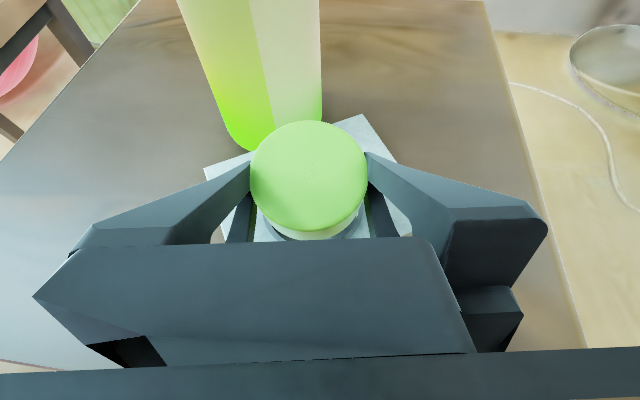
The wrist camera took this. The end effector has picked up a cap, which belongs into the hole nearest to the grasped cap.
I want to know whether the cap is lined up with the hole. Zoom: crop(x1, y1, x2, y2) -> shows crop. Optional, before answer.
crop(220, 130, 400, 310)
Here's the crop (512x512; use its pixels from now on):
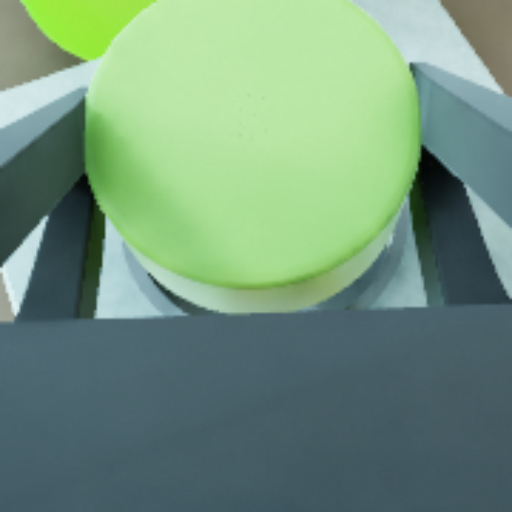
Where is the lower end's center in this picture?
[257, 171]
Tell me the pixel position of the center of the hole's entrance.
[264, 212]
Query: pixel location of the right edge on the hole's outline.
[392, 201]
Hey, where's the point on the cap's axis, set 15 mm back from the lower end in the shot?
[253, 136]
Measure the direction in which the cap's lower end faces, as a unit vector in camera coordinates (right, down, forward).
[0.01, 0.31, 0.95]
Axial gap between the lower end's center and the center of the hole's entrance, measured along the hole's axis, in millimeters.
22.4 mm
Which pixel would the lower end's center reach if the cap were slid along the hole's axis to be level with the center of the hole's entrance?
[263, 233]
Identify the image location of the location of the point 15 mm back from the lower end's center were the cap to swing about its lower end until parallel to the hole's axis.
[253, 119]
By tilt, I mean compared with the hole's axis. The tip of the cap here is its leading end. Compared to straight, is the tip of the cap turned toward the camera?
No
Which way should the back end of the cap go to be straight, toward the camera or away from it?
Away from the camera, by 11°.
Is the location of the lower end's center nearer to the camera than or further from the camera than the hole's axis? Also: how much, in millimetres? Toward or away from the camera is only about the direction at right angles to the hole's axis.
4.6 mm nearer
